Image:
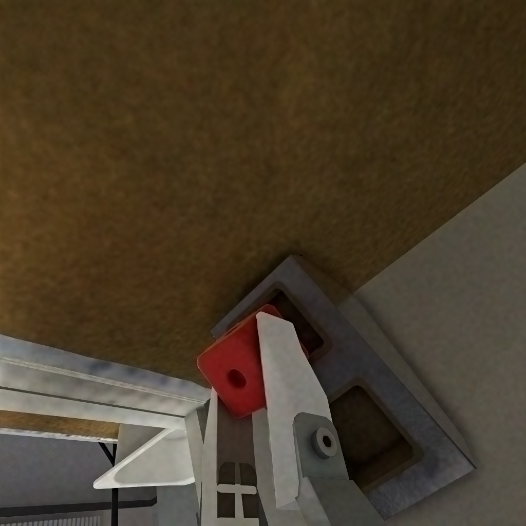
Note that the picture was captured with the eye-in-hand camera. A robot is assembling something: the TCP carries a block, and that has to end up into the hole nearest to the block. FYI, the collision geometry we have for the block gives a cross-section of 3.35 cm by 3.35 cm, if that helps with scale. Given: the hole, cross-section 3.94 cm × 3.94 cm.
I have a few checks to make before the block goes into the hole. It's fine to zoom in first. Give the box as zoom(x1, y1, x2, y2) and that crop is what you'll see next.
zoom(190, 230, 380, 420)
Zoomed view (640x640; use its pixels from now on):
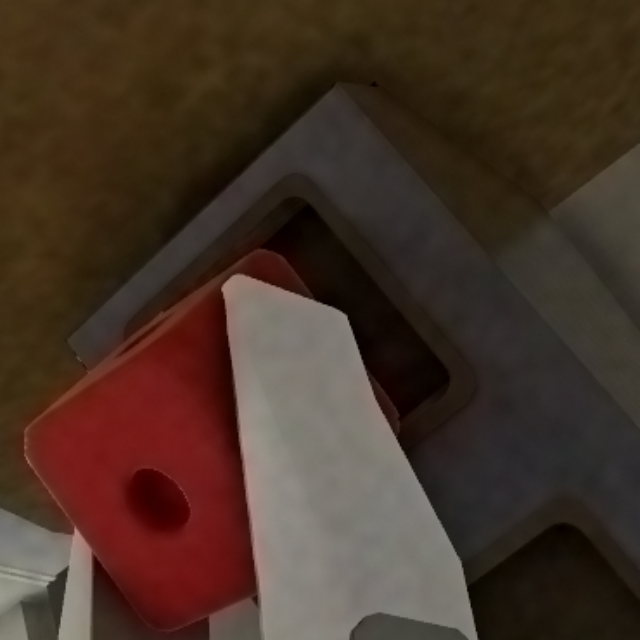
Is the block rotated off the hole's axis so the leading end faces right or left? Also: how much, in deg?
Right, 5.2°
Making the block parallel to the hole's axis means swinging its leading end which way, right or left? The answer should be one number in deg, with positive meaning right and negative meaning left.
-5.2
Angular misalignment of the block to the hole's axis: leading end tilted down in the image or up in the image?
Up
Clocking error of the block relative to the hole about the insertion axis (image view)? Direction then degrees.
CW 7.6 deg
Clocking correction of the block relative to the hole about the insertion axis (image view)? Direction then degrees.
CCW 7.6 deg
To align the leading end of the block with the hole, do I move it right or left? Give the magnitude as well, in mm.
Left, 0.1 mm
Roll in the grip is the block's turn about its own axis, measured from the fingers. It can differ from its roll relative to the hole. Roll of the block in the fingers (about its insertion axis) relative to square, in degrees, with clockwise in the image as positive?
9.3°
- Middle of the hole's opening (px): [287, 358]
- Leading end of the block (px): [266, 373]
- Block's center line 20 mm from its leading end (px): [205, 444]
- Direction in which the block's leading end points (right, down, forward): [0.44, -0.27, 0.86]
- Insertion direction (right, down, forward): [0.37, 0.01, 0.93]
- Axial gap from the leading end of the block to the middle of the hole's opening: 10.1 mm
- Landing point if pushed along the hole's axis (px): [288, 359]
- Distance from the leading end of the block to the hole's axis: 0.2 mm
